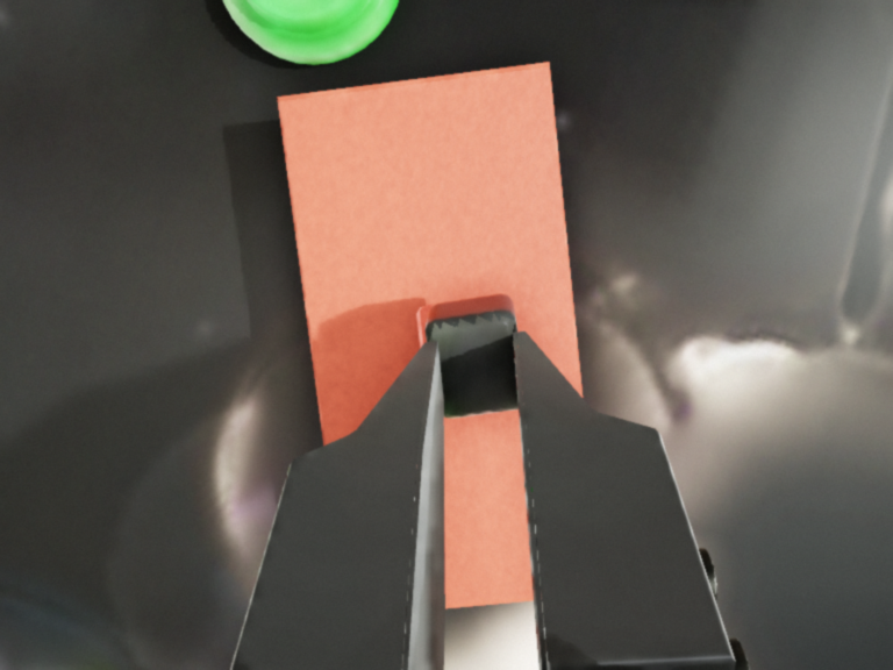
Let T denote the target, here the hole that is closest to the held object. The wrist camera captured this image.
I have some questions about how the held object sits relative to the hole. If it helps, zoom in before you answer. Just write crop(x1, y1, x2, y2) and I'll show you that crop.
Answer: crop(370, 200, 620, 450)
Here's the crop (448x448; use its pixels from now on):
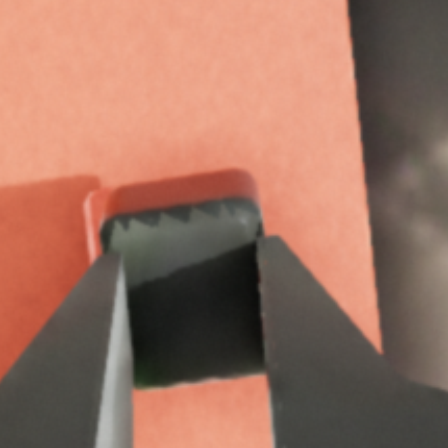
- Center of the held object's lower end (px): (191, 254)
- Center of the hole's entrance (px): (168, 268)
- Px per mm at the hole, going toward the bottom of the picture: 10.9
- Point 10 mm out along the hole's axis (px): (165, 284)
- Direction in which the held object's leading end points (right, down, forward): [0.04, -0.31, 0.95]

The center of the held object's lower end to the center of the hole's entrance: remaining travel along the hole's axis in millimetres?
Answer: Hard to tell when looking along the axis: roughly 7 to 22 mm. A look from the side would settle it.
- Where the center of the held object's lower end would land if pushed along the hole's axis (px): (194, 233)
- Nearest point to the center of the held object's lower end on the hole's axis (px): (163, 294)

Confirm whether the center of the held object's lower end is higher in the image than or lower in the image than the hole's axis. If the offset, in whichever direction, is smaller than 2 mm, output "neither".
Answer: Higher

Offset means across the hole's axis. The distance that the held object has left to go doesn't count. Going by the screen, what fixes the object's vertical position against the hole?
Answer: Bring it lower

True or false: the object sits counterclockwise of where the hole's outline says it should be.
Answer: True.

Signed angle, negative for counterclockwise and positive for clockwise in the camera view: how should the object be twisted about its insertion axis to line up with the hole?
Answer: 3°

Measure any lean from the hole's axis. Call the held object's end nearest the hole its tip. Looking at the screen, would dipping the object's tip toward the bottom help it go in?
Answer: Yes

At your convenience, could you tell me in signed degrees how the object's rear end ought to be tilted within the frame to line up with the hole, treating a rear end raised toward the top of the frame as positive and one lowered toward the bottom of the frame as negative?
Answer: +12°

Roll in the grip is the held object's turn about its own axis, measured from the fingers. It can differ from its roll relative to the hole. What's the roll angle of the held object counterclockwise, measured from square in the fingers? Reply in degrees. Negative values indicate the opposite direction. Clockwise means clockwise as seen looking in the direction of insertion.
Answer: +4

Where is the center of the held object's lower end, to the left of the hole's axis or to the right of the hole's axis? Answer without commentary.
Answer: Right

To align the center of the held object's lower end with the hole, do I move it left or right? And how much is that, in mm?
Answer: Left, 2.3 mm
